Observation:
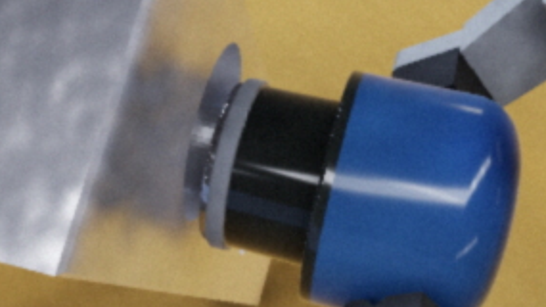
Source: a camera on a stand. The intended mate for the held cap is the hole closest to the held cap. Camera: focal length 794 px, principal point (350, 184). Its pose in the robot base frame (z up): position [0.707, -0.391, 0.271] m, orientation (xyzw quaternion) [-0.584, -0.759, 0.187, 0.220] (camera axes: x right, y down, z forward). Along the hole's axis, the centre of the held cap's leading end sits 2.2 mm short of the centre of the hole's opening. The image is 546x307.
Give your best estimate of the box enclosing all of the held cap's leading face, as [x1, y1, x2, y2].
[197, 81, 246, 239]
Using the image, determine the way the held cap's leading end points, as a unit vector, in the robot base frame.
[0.01, -1.00, -0.02]
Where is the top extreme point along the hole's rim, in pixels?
(236, 43)
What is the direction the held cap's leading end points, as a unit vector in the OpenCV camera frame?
[-0.97, -0.23, 0.04]
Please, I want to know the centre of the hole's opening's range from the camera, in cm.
14.4 cm
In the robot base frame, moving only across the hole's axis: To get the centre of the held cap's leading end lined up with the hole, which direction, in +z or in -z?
+z
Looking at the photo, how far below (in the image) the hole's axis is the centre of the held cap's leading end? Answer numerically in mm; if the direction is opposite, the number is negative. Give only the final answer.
4.5
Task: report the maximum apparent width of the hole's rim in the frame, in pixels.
183
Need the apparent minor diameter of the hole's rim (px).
39
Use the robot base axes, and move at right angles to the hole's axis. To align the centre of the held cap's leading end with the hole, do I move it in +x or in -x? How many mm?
1.9 mm -x
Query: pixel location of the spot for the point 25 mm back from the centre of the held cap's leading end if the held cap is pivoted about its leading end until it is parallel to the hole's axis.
(355, 194)
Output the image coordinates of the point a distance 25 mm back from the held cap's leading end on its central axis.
(356, 192)
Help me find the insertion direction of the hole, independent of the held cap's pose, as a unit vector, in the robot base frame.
[0.00, -1.00, 0.00]
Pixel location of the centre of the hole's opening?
(214, 132)
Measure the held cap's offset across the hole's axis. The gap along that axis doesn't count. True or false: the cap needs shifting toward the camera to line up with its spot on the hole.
True
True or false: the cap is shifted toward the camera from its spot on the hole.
False
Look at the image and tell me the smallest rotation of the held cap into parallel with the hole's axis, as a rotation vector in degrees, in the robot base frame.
[-1, 0, 0]
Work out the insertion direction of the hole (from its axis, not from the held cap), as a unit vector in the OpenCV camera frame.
[-0.97, -0.25, 0.03]
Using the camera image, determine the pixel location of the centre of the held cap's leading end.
(223, 160)
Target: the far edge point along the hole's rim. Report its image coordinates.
(230, 138)
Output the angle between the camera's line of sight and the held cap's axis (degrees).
79
